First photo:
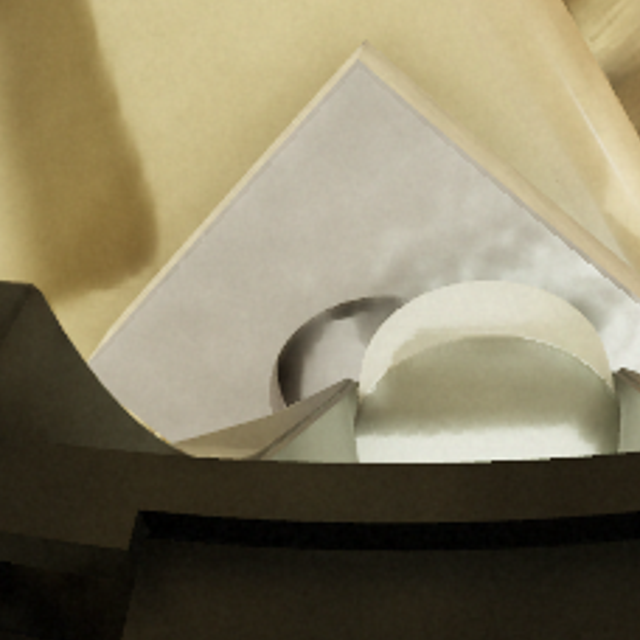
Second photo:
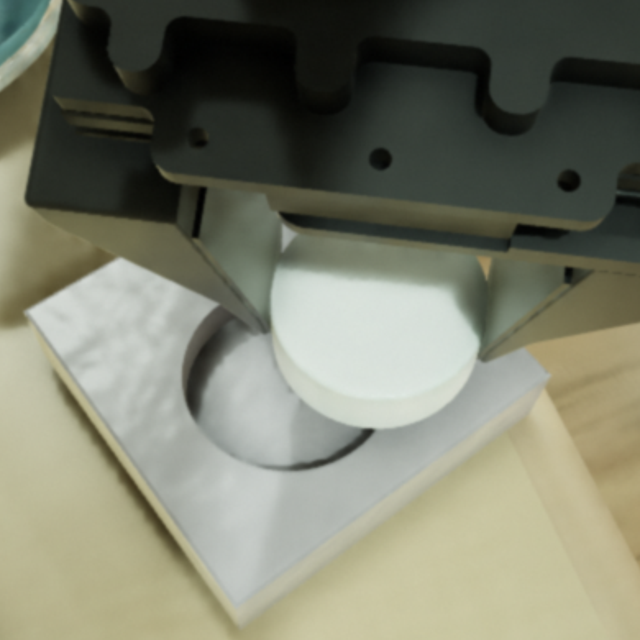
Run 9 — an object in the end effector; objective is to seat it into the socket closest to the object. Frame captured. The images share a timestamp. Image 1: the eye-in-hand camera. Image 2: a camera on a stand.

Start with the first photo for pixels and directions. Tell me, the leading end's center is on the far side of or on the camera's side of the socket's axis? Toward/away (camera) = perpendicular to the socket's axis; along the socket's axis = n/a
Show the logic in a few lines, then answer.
The first photo: leading end at (485,385), socket at (391,403)
The second photo: leading end at (375,331), socket at (288,371)
Let g be the gap along the axis, d the offset away from the first photo's camera, and s the offset to the right in the first photo
s ≈ 17.3 mm
In the first photo it looks -4.4 mm out along the axis: 0.53 g + 0.84 d - 0.08 s = -4.4
In the second photo it looks 8.8 mm out along the axis: 0.46 g - 0.88 d - 0.16 s = 8.8
Solving: g = 8.3 mm, d = -8.8 mm
Answer: camera's side
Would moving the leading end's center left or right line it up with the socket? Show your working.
Leading end at (485,385), socket at (391,403)
Gap along the axis ≈ 8.3 mm
Pushed straight in, it lands at (483,362)
Its miss has a component of 92.8 px right
Scale that way ≈ 5.35 px/mm
Offset = 92.8 / 5.35 = 17.3 mm
Answer: left
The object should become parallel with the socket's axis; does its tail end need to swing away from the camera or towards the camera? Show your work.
If it were straight, the object would be seen about 31° from end-on
It's seen about 36° from end-on
Its tail end leans 36 - 31 = 5° away from the camera, so its leading end points towards the camera
Answer: towards
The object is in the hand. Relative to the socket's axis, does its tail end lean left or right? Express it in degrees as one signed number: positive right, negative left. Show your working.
Leading end at (485,385)
10 mm back along its center line: (487,419)
If it were straight, that would be at (489,414)
The difference has a component of 1.8 px left
At about 5.96 px/mm, that's 1.8 / 5.96 = 0.3 mm
Its tail end leans asin(0.3 / 10) = 2° that way, so its leading end points right
Answer: -2
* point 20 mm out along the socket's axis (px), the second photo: (288,326)
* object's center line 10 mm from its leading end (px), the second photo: (377,311)
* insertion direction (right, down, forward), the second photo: [-0.04, 0.47, 0.88]
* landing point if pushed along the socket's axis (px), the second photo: (372,349)
